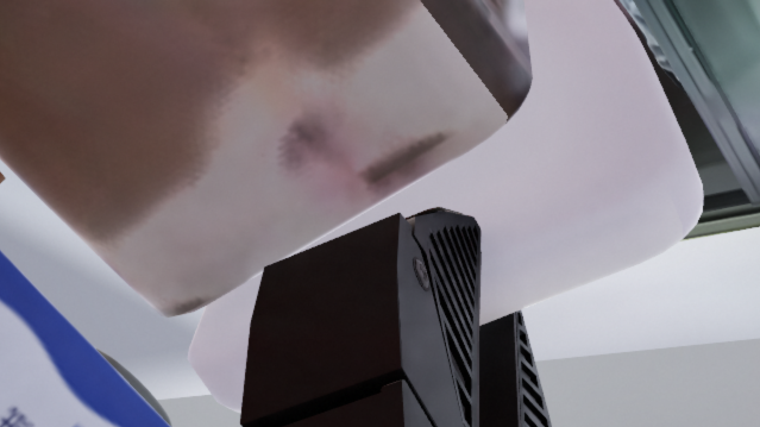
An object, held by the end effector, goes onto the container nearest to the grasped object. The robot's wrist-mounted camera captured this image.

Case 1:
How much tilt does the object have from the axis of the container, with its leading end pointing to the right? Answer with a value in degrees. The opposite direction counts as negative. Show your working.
Leading end at (392, 128)
20 mm back along its center line: (424, 188)
If it were straight, that would be at (432, 183)
The difference has a component of 9.8 px to the left
At about 3.57 px/mm, that's 9.8 / 3.57 = 2.7 mm
Its tail end leans asin(2.7 / 20) = 8° that way, so its leading end points to the right
Answer: +8

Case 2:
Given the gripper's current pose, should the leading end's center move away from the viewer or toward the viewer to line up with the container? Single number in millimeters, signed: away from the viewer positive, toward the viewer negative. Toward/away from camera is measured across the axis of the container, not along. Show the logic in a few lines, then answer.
Leading end at (392, 128), container at (364, 96)
Gap along the axis ≈ 10.1 mm
Pushed straight on, it lands at (371, 99)
Its miss has a component of 7.2 px toward the viewer
Scale that way ≈ 1.0 px/mm
Offset = 7.2 / 1.0 = 7.2 mm
Answer: +7.2

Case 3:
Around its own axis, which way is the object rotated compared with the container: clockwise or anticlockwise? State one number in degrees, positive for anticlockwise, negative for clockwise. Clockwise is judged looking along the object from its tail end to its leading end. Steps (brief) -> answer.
Across its leading end, its midline runs from (239, 198) to (562, 51)
Matched to the container, that would run from (240, 195) to (562, 54)
So it's rolled about 3° clockwise
Answer: -3

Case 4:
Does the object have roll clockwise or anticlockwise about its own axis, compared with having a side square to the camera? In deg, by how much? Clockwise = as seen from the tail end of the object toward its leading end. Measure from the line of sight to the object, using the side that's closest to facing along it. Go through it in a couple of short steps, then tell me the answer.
Across its leading end, its midline runs from (239, 198) to (562, 51)
Square to the camera, that would run from (235, 214) to (553, 40)
So it's rolled about 13° anticlockwise
Answer: anticlockwise, 13°

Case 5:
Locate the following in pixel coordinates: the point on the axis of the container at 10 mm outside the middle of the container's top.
(385, 123)
